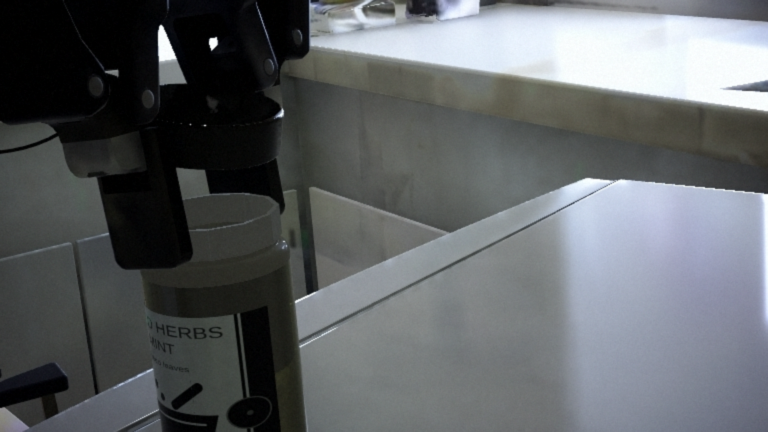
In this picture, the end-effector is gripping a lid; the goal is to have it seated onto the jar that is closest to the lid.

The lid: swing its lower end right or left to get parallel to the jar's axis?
right
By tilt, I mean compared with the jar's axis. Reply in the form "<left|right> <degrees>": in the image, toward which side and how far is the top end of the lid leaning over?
right 9
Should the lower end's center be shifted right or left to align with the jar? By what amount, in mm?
0.4 mm right
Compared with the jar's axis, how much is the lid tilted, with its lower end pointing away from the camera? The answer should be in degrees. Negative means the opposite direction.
6
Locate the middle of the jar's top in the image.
(209, 211)
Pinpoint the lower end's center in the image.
(200, 144)
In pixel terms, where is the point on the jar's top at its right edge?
(278, 203)
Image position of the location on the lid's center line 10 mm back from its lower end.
(201, 109)
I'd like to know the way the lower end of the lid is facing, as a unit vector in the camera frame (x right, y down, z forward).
[-0.10, 0.94, 0.34]
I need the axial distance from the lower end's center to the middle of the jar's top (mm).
19.1
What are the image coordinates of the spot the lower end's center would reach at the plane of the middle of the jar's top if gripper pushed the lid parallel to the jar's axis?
(208, 211)
